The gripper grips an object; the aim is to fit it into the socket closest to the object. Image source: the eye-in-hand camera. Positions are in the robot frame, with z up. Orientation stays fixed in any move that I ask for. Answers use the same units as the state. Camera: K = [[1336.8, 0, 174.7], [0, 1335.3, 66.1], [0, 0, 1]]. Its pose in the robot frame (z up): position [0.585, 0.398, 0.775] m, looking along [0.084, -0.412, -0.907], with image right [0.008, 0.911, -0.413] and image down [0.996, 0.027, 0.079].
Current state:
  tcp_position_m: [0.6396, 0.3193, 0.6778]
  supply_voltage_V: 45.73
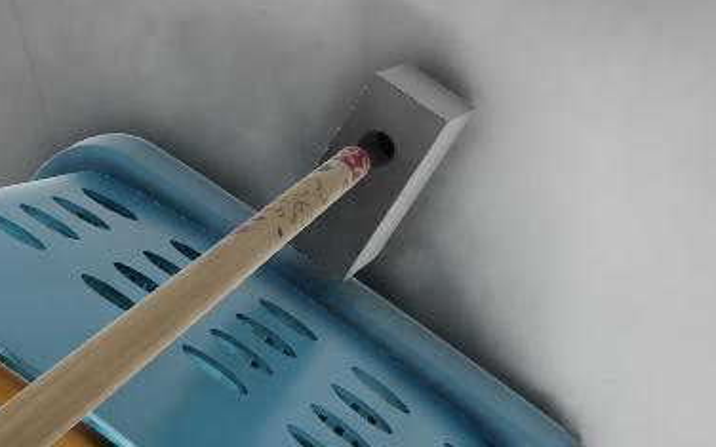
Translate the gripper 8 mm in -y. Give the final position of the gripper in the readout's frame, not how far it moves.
[0.6396, 0.3113, 0.6778]
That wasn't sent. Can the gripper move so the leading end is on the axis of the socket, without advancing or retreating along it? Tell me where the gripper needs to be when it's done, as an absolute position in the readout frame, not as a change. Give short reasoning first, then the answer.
Now at [0.6396, 0.3193, 0.6778]
Move by [-0.0011, 0.0013, 0.0000]
x: 0.6396 - 0.0011 = 0.6385
y: 0.3193 + 0.0013 = 0.3206
z: 0.6778 + 0.0000 = 0.6778
=> [0.6385, 0.3206, 0.6778]
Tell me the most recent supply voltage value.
45.73 V
